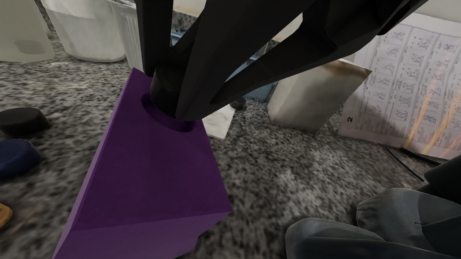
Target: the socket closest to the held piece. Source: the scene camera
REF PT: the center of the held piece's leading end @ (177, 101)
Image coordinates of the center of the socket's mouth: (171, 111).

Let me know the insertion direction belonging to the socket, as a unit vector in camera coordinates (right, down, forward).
[-0.65, 0.68, 0.34]
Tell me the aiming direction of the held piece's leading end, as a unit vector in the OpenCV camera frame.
[-0.59, 0.58, 0.56]
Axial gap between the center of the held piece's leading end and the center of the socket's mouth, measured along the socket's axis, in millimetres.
7.7 mm
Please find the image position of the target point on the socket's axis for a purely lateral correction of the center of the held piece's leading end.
(179, 100)
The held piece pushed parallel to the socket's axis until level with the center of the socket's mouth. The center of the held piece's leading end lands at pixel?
(170, 111)
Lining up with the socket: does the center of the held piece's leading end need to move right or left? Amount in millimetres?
Right, 0.7 mm
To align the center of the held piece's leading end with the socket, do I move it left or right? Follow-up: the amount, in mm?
Right, 0.7 mm
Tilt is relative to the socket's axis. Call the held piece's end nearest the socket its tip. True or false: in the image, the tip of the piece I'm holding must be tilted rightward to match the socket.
False
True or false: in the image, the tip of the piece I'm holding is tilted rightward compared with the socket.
True
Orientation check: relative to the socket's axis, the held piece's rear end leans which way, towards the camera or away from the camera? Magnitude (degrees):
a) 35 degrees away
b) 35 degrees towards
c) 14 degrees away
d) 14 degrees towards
d
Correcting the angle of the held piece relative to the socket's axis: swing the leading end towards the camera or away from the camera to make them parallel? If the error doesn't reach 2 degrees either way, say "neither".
Towards
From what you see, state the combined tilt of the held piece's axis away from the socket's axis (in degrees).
15 degrees
